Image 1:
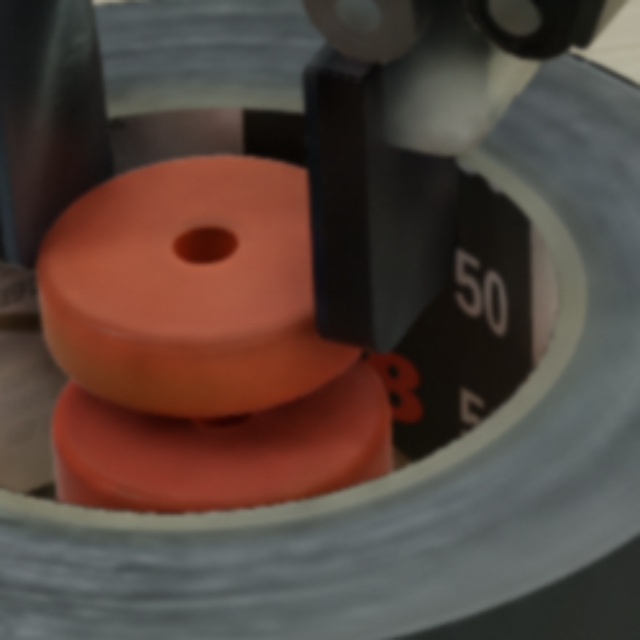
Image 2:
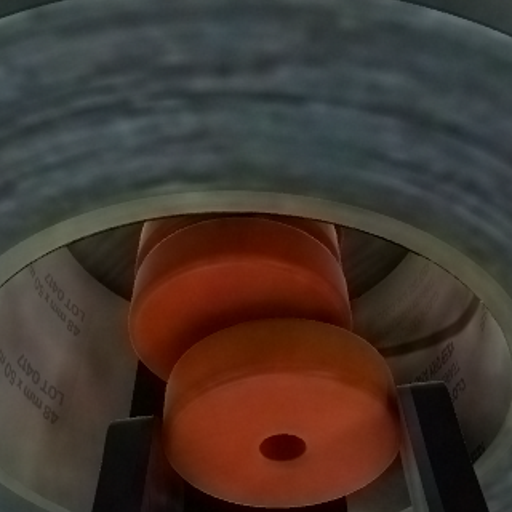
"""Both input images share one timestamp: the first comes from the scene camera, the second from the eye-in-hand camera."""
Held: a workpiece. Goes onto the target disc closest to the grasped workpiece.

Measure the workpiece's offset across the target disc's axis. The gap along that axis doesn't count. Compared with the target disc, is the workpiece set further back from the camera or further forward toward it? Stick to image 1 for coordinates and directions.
Further back
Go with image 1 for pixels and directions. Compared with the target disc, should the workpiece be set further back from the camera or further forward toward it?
Further forward
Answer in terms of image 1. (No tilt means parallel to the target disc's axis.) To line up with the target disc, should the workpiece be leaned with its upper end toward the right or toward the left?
Its upper end should be leaned toward the right.
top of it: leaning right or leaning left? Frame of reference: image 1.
left
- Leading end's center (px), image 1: (212, 322)
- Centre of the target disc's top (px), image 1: (220, 407)
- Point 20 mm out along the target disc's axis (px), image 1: (211, 254)
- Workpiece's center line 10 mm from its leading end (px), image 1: (205, 247)
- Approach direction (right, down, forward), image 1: [0.03, 0.80, 0.59]
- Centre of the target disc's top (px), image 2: (240, 339)
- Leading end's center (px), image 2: (279, 390)
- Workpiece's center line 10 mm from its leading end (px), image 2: (282, 446)
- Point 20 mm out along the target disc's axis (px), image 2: (239, 455)
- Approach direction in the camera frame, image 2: [0.00, -0.59, 0.80]
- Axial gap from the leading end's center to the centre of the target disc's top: 4.6 mm
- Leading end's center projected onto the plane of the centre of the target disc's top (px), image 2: (277, 366)
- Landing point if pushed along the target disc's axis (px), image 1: (214, 357)
